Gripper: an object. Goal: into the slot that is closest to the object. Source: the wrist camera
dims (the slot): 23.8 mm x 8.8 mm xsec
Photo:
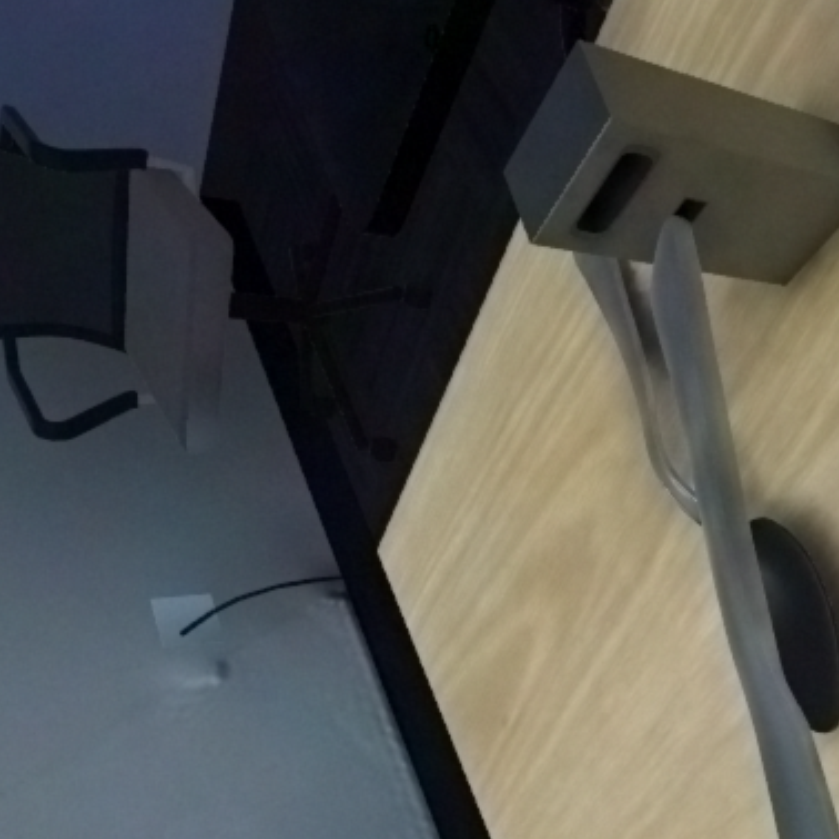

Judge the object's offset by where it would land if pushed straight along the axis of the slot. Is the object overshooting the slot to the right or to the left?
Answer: right
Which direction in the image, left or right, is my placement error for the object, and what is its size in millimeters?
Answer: Right, 6 mm
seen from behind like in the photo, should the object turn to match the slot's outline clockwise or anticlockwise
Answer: clockwise
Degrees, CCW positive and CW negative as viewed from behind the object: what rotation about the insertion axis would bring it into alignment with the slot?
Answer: -16°
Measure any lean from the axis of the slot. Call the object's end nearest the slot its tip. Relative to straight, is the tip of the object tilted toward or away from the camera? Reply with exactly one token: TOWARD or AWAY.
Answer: AWAY
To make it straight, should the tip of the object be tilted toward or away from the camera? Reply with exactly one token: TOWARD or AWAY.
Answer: TOWARD
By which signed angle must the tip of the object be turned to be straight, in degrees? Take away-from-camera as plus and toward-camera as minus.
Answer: -22°
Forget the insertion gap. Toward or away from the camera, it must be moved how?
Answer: Away from the camera
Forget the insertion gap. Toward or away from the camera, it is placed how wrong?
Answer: Too much toward the camera
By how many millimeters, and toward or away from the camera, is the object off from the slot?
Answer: 1 mm toward the camera.
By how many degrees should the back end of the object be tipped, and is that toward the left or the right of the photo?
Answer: 7°, toward the right.
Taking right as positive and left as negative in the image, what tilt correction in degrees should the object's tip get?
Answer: -7°
